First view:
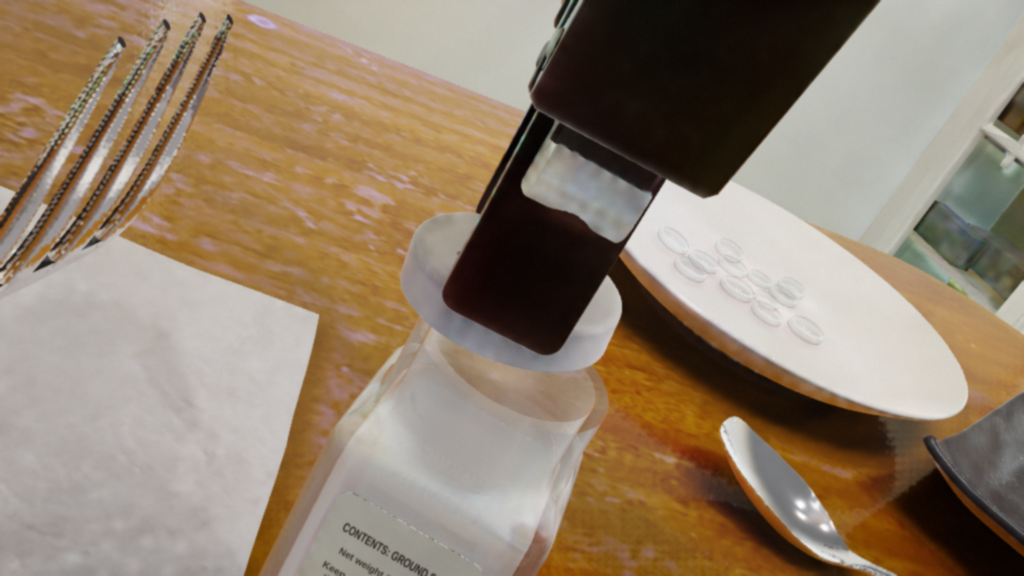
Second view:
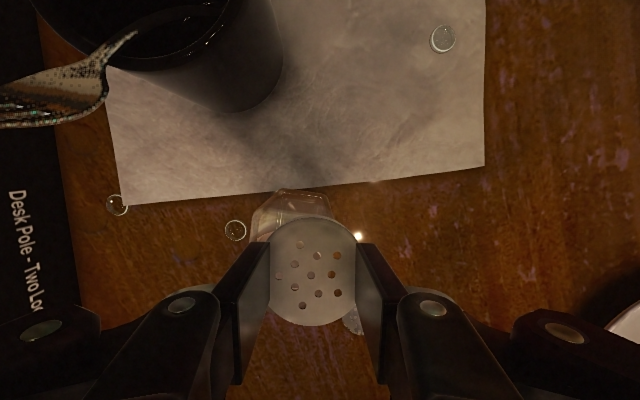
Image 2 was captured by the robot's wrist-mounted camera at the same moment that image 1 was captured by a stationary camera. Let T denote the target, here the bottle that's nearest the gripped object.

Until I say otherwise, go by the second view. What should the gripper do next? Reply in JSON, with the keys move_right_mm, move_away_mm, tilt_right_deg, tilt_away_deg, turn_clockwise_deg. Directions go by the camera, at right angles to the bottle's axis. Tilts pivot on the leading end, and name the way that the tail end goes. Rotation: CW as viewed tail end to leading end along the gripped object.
{"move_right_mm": -10.3, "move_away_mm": 6.7, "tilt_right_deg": 1, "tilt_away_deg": 7, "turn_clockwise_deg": 0}
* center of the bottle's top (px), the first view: (515, 359)
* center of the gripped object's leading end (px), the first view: (504, 306)
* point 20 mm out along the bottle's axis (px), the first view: (568, 270)
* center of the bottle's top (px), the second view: (285, 274)
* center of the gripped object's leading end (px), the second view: (312, 265)
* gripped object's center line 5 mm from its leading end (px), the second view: (311, 269)
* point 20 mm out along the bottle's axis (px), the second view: (277, 302)
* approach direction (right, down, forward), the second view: [-0.02, -0.17, 0.99]
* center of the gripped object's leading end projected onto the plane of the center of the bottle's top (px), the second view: (312, 262)
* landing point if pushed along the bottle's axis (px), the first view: (497, 318)
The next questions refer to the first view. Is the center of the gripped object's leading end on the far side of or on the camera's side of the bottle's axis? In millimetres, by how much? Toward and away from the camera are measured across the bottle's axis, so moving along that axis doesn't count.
far side, 10.3 mm
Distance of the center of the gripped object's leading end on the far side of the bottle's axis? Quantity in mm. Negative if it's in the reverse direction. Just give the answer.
10.3
